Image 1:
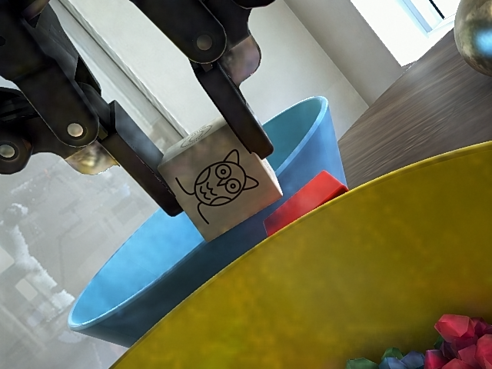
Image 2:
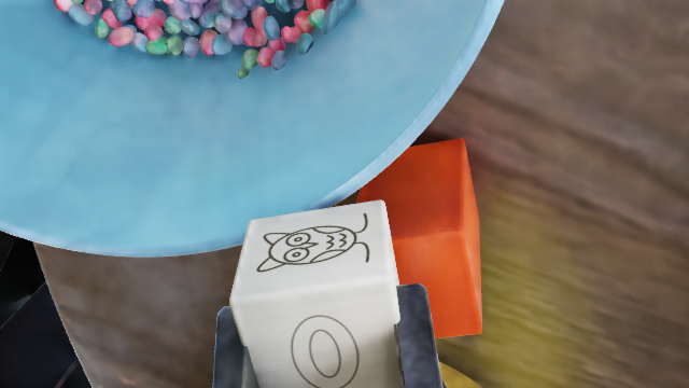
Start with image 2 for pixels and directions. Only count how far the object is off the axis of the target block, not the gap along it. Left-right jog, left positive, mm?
-20.0 mm
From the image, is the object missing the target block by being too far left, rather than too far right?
Yes
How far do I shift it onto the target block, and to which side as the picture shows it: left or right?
20.0 mm to the right
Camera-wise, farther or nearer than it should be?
Nearer
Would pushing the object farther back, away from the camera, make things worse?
No
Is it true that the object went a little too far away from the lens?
No
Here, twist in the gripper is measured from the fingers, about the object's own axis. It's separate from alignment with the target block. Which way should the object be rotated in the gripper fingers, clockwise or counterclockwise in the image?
Clockwise
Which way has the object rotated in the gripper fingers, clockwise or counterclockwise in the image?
Counterclockwise
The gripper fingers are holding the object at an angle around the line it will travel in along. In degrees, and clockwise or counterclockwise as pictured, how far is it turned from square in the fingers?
2 degrees, counterclockwise
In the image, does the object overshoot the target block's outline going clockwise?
Yes.
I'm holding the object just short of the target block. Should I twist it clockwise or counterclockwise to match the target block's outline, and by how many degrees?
Counterclockwise, 4 degrees.
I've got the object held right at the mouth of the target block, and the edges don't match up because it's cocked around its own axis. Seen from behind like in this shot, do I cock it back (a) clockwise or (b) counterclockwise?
b
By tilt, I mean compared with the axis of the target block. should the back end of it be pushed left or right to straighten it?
left
